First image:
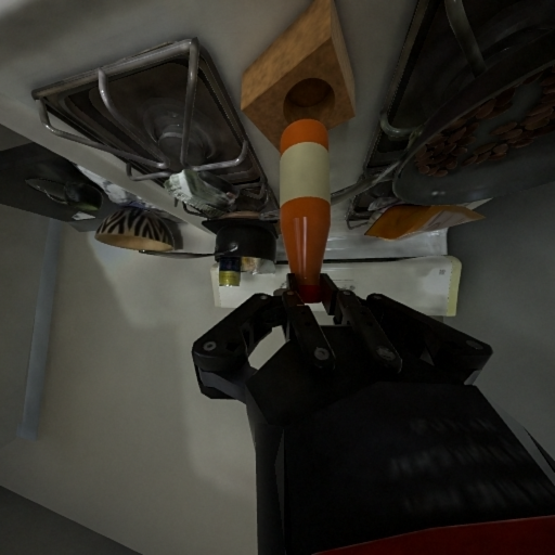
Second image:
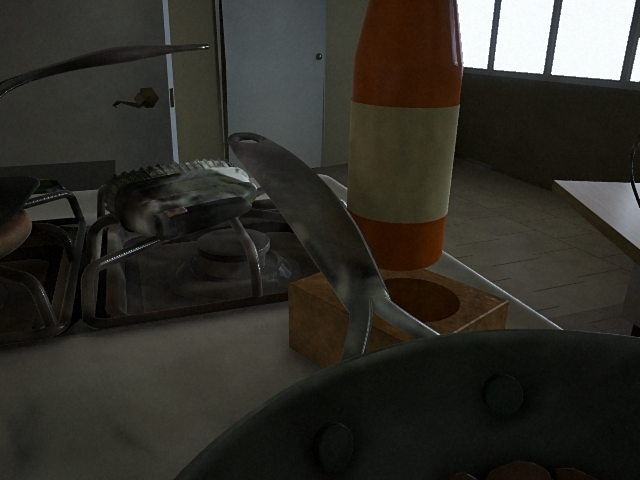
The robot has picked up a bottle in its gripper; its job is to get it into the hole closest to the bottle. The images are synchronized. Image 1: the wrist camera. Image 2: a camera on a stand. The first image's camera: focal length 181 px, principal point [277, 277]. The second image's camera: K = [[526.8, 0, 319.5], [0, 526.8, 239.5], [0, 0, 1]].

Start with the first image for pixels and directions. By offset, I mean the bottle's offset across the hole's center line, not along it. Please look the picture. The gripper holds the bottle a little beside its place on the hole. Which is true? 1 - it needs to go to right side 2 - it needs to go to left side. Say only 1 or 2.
1
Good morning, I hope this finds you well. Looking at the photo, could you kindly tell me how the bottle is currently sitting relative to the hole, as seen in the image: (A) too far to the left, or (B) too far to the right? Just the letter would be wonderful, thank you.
A
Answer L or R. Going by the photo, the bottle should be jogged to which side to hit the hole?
R
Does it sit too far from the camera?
Yes.
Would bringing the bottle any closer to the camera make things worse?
No
